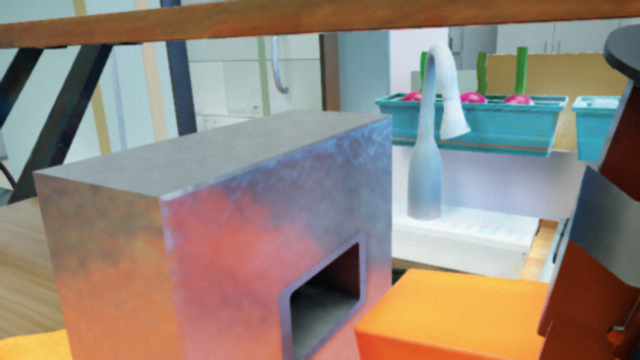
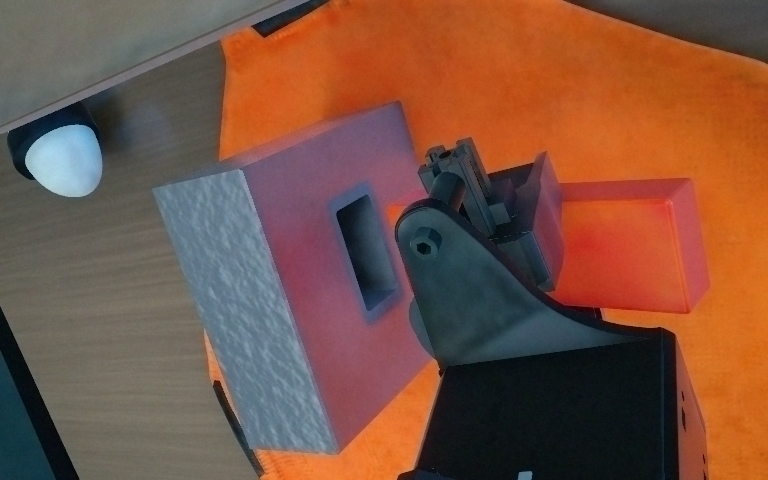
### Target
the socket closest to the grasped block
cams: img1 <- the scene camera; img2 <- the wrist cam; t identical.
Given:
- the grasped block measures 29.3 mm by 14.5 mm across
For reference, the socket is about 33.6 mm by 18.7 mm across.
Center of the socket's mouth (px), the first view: (329, 297)
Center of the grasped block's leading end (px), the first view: (387, 320)
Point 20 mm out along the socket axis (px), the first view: (402, 318)
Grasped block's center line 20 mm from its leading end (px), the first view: (468, 335)
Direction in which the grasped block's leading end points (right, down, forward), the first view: [-0.80, 0.02, 0.60]
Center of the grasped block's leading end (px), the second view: (411, 241)
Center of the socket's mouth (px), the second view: (367, 252)
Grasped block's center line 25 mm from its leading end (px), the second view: (477, 242)
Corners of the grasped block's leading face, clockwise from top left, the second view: (383, 206), (413, 188), (437, 274), (410, 294)
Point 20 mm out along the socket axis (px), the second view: (420, 245)
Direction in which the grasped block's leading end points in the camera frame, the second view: [-0.73, -0.01, 0.68]
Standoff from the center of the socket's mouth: 16 mm
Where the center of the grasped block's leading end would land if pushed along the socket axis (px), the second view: (371, 246)
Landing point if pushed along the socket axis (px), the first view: (331, 304)
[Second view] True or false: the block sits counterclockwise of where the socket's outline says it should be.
True.
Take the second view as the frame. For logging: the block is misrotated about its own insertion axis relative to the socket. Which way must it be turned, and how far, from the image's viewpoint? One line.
clockwise 3 degrees
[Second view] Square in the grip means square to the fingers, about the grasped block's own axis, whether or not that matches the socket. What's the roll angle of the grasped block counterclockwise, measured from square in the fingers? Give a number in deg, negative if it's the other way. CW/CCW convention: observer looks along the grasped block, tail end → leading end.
-13
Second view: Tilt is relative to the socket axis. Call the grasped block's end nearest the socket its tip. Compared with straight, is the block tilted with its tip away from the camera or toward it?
It's tilted with its tip away from the camera.
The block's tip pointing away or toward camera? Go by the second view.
away
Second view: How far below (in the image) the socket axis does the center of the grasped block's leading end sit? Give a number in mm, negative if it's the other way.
-2
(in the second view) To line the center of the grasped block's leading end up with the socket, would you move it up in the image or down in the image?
Down
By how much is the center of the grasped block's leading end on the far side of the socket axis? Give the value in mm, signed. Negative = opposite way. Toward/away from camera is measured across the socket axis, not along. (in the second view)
2
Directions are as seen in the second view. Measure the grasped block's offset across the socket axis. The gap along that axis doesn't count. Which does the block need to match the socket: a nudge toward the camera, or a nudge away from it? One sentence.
It needs a nudge toward the camera.
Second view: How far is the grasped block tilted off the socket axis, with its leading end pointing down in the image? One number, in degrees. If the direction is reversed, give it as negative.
-6
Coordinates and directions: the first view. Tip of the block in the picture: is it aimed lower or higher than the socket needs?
lower
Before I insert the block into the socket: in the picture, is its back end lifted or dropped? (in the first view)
Lifted
